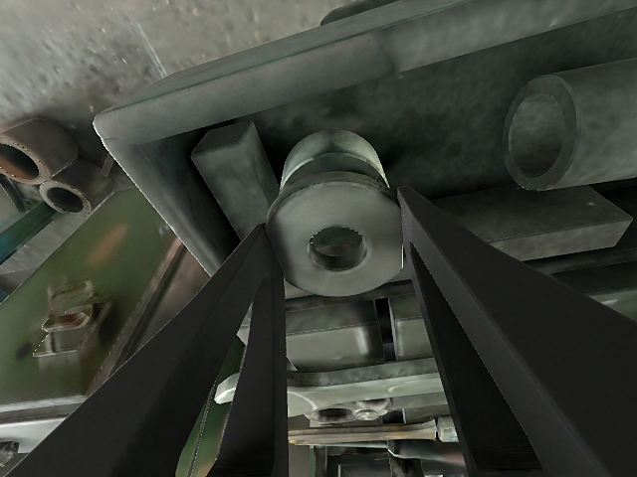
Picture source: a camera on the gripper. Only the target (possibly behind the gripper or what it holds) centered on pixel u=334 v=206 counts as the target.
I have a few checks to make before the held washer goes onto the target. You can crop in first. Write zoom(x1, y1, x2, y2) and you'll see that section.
zoom(220, 120, 460, 360)
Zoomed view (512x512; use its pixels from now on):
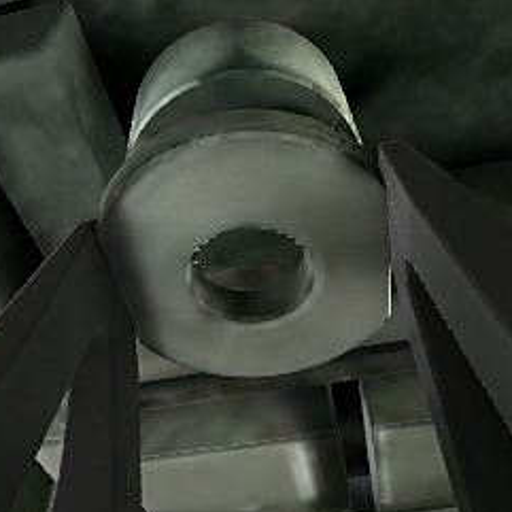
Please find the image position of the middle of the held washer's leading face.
(247, 247)
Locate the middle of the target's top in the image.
(244, 185)
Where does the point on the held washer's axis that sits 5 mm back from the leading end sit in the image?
(248, 269)
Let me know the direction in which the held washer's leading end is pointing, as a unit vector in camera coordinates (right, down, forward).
[0.02, -0.64, 0.77]
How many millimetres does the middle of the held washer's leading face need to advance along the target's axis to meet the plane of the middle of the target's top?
13.5 mm
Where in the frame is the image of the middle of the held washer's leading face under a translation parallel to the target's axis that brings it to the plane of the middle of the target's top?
(243, 194)
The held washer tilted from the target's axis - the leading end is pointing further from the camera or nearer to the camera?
Further
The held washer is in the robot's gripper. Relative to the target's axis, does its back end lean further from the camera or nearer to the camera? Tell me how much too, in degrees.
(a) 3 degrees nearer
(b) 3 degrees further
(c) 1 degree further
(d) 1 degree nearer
a
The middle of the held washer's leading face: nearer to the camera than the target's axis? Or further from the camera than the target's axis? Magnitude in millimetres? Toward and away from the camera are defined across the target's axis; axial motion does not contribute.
Further, 2.0 mm
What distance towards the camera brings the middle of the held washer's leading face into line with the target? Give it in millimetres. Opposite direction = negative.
+2.0
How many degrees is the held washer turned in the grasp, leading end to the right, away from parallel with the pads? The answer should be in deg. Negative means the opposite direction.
0
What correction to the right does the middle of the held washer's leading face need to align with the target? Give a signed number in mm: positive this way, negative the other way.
+0.2
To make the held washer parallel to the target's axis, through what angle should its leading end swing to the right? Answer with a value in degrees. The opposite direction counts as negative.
-1
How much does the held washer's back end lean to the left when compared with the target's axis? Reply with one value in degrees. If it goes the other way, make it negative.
+1
